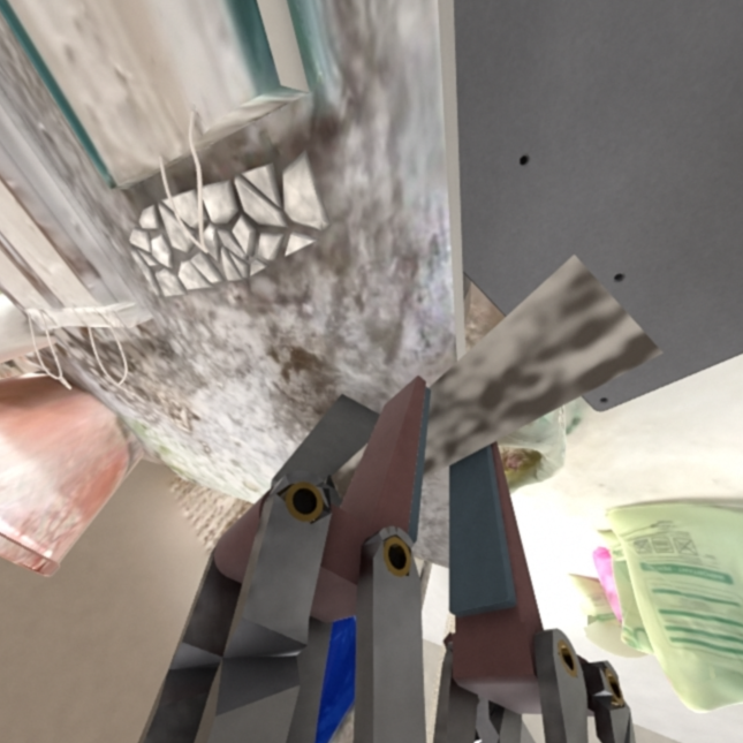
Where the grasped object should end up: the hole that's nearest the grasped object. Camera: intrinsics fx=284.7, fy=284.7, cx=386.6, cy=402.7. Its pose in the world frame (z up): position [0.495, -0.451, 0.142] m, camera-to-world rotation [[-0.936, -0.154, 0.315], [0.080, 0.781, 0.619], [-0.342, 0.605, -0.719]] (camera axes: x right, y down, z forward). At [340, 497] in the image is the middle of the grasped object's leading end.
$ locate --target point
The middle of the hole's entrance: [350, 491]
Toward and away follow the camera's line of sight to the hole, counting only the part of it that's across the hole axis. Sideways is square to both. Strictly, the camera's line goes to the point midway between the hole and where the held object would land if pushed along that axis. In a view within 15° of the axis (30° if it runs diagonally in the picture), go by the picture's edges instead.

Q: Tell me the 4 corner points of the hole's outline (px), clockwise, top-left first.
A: [329, 474], [375, 500], [371, 509], [323, 482]
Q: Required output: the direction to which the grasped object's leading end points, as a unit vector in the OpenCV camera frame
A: [-0.63, 0.56, 0.53]
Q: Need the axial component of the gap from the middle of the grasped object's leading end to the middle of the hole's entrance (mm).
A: 2 mm
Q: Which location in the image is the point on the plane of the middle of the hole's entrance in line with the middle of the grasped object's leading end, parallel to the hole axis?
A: [339, 499]
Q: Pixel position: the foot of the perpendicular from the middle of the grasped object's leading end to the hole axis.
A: [351, 489]
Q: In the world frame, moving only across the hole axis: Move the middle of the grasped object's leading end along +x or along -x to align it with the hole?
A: -x
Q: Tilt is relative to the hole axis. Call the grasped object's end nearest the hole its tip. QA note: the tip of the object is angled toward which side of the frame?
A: Left
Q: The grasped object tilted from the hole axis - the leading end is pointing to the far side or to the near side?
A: near side
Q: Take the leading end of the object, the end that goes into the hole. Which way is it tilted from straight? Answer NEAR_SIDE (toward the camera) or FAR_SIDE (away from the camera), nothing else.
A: NEAR_SIDE
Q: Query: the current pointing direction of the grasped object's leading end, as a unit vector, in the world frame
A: [0.67, 0.72, 0.17]
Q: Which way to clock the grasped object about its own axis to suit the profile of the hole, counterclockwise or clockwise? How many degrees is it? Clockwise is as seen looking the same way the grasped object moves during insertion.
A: counterclockwise, 13.9 degrees
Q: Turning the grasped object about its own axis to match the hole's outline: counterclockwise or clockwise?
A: counterclockwise
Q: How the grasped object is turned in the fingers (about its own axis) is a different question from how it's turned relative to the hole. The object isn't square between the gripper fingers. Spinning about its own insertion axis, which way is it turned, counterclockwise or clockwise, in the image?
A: clockwise
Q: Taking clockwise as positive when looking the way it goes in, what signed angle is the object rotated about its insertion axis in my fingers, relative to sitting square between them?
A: 21.9°
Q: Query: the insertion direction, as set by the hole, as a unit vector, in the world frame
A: [0.42, 0.91, 0.00]
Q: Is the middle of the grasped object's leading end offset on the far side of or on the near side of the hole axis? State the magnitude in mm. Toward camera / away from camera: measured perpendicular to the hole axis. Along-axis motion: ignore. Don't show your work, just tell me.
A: near side, 7 mm
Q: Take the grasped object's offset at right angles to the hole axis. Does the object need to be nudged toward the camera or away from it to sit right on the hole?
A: Away from it
